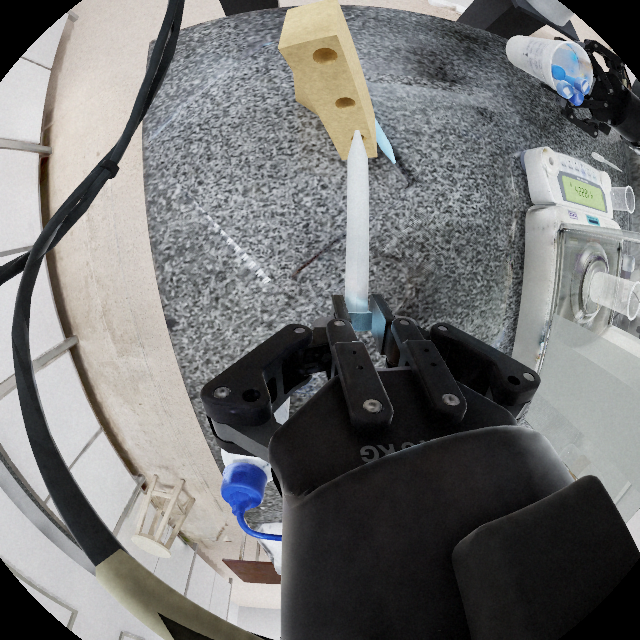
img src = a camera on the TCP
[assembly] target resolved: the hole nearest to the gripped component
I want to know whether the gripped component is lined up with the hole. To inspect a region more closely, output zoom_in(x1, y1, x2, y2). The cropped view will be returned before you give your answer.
zoom_in(300, 60, 430, 190)
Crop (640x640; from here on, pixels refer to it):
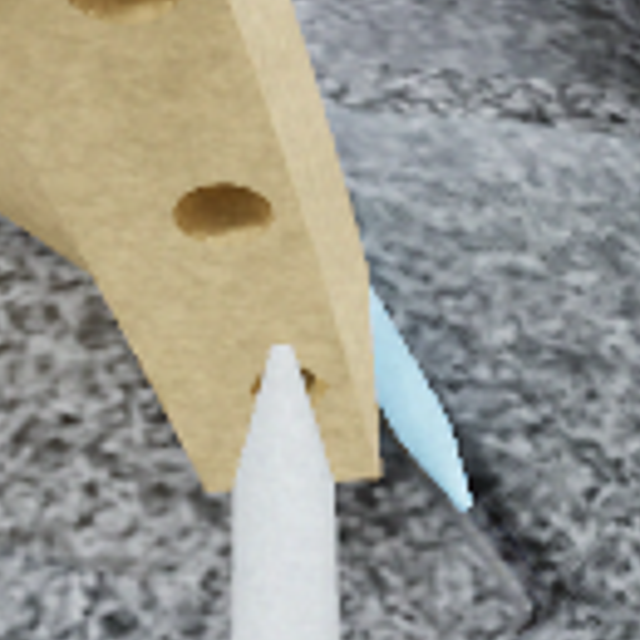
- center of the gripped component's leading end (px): [281, 349]
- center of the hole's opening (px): [223, 215]
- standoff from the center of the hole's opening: 29.4 mm
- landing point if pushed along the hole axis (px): [276, 205]

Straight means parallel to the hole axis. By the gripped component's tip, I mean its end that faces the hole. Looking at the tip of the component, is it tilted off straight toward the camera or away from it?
Toward

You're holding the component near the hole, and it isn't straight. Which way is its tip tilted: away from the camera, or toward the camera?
toward

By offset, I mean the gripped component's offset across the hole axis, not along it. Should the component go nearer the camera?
No
